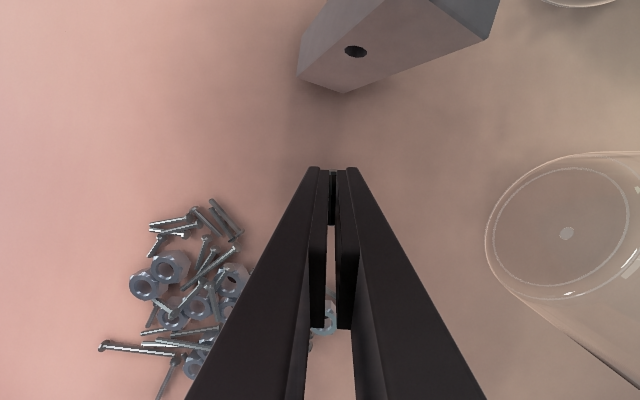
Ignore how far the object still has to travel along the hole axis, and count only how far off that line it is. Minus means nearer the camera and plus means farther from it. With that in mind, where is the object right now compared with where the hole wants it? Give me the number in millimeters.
+4.1 mm
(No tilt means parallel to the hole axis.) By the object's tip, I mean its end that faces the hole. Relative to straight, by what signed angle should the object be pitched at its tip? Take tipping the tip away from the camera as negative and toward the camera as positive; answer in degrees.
+10°
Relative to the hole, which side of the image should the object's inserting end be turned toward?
Right
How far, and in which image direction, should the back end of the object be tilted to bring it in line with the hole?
10° to the left
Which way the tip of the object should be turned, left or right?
It should be turned to the right.
